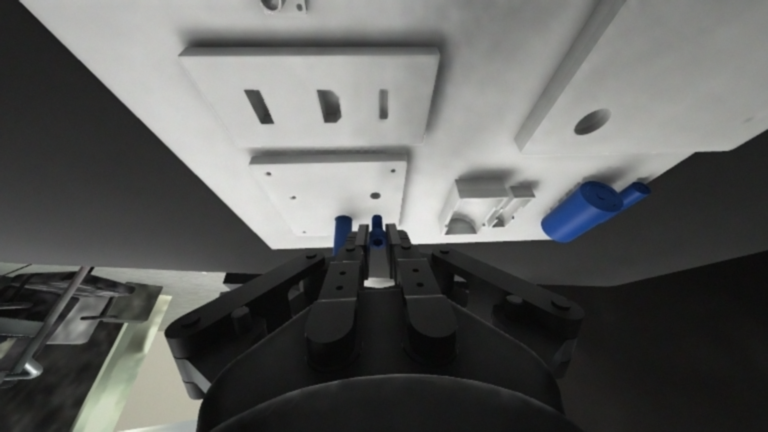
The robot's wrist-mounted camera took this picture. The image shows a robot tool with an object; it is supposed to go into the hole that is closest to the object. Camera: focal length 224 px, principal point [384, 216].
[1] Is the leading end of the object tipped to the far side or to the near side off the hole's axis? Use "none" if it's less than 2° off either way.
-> far side
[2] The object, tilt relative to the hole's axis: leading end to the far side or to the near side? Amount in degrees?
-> 23° to the far side
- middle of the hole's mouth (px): [375, 195]
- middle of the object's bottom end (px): [376, 218]
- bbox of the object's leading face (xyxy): [371, 214, 382, 222]
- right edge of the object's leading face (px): [382, 218]
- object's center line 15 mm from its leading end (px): [377, 230]
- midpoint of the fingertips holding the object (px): [377, 240]
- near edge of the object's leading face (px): [376, 214]
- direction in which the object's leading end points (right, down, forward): [-0.05, -0.58, 0.81]
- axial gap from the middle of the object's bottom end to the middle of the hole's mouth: 22.3 mm
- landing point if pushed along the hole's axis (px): [376, 195]
